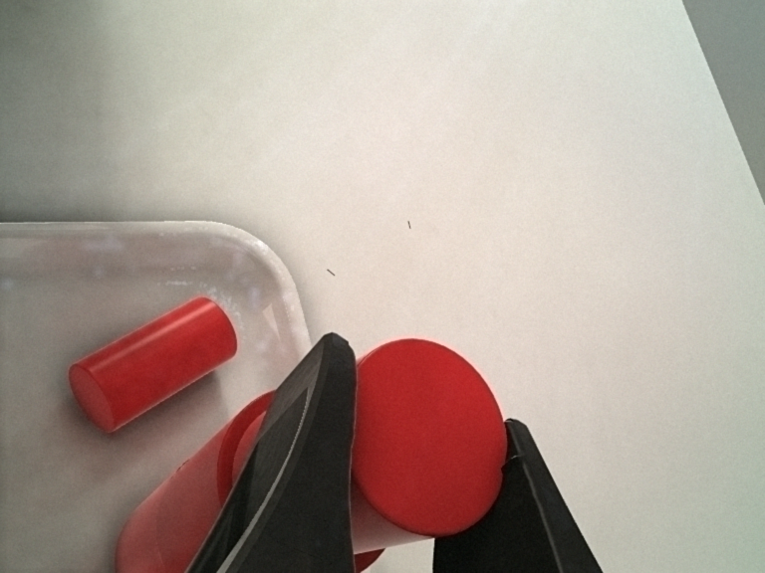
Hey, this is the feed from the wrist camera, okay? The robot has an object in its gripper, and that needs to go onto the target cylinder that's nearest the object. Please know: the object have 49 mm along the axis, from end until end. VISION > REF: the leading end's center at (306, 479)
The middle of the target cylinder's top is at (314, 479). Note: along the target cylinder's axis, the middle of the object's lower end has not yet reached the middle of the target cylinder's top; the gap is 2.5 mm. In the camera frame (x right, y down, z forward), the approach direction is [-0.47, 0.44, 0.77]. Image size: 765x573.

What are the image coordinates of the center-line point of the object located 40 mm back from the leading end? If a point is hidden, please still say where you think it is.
(402, 443)

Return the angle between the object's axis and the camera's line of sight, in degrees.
27°

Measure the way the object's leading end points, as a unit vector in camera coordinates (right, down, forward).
[-0.50, 0.34, 0.79]

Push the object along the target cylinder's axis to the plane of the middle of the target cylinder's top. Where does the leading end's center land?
(302, 482)

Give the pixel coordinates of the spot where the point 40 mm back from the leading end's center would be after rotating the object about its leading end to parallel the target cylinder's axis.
(394, 421)

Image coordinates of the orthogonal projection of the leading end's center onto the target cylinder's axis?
(319, 476)

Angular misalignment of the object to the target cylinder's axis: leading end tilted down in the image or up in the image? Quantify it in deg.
up, 5°

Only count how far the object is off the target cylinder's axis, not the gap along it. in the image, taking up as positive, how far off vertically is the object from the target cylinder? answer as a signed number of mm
-1 mm

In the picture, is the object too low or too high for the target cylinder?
It's too low in the picture.

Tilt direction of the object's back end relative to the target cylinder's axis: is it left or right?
right

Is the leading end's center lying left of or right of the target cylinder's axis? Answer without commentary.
left

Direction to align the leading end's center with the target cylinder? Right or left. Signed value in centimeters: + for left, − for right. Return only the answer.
-0.3
